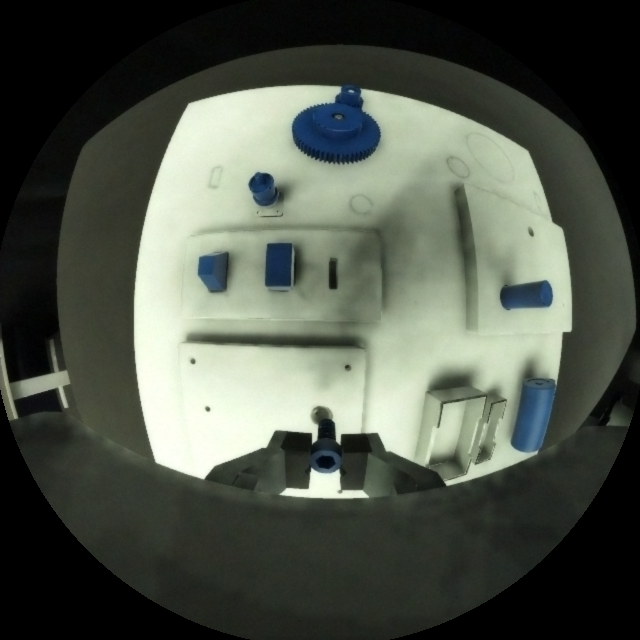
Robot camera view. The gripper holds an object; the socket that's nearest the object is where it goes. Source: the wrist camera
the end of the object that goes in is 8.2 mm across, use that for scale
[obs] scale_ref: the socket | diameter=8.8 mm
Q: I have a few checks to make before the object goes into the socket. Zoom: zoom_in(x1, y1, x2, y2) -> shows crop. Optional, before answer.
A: zoom_in(270, 390, 370, 490)
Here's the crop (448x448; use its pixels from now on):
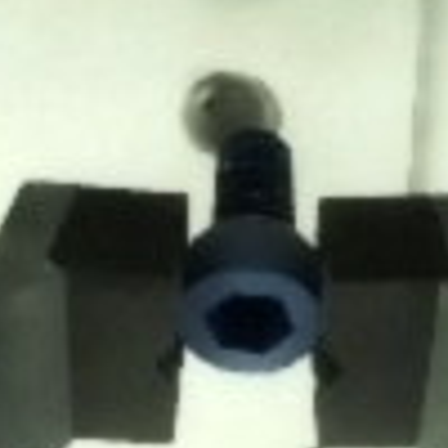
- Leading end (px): (254, 158)
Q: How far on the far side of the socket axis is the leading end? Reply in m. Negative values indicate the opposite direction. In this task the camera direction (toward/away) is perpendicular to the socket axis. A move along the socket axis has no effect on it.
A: -0.0041
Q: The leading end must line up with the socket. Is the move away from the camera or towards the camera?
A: Away
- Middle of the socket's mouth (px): (232, 119)
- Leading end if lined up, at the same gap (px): (239, 192)
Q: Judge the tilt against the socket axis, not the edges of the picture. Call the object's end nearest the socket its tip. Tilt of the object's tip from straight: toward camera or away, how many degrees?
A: Toward, 3°
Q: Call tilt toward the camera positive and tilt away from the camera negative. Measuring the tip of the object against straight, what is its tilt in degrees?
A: +3°
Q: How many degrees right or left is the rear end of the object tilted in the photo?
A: 5° left.
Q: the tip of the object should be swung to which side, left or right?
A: left
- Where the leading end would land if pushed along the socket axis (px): (245, 89)
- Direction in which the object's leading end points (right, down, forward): [0.05, -0.08, 1.00]
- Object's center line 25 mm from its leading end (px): (248, 301)
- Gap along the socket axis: 0.0191 m
